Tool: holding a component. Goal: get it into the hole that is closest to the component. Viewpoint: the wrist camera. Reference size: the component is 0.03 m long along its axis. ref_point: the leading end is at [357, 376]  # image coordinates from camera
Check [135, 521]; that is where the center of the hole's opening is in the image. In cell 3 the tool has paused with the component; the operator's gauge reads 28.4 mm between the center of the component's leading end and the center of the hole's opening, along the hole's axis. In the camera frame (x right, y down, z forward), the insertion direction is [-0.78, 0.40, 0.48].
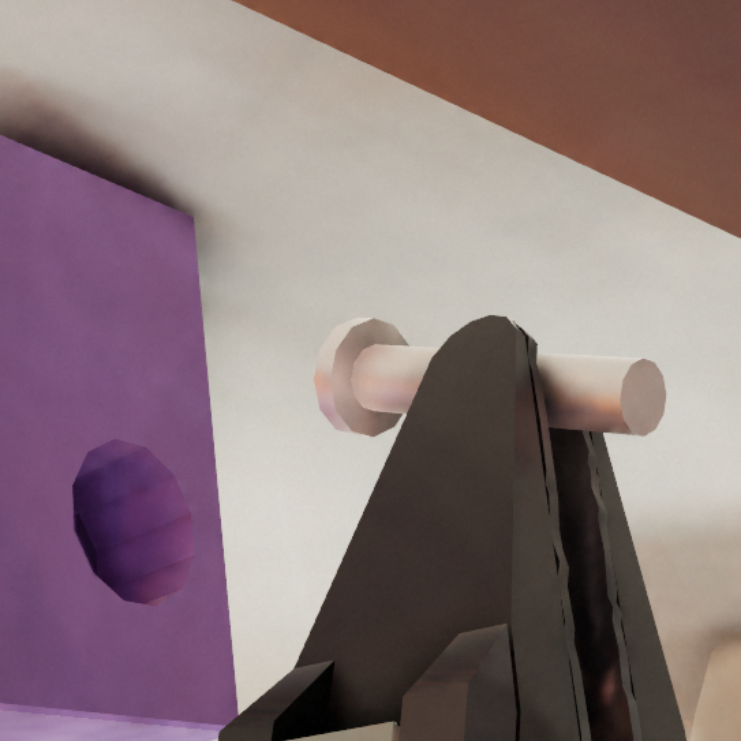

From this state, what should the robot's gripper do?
Swing the component's rear end 19° toward the top of the picture and 17° further from the camera, pivoting on its leading end. Shift the component 4.1 mm toward the bottom of the picture. Then push it straight in.
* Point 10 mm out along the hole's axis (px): [213, 488]
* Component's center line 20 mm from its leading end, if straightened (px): [551, 291]
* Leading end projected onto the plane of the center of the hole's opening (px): [123, 478]
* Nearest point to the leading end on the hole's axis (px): [372, 422]
